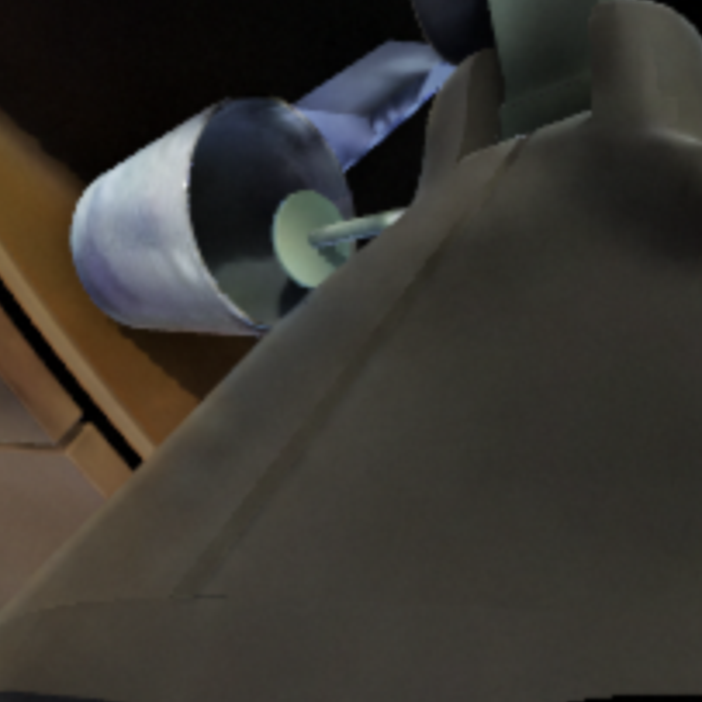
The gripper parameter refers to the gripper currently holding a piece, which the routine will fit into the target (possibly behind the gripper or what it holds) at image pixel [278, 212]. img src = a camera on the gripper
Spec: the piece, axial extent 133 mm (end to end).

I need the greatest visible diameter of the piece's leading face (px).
98 px
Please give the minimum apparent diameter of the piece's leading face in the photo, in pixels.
71 px
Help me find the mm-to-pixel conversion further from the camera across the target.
2.5
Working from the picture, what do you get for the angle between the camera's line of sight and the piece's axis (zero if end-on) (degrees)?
42.2°
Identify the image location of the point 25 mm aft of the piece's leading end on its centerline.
[375, 225]
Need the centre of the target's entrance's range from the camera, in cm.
25.0 cm
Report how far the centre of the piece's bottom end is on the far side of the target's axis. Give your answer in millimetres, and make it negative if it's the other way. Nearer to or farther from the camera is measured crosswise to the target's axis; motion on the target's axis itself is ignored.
-1.5
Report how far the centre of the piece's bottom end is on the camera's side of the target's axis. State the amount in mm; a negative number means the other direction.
+1.5
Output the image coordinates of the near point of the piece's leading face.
[273, 249]
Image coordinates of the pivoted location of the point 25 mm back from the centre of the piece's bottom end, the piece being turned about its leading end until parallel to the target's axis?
[382, 222]
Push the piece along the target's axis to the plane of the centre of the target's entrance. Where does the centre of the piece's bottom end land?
[283, 245]
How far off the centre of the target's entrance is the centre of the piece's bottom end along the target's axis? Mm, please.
9.8 mm
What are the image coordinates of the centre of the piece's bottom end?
[309, 239]
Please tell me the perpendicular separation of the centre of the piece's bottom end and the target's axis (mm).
9.3 mm
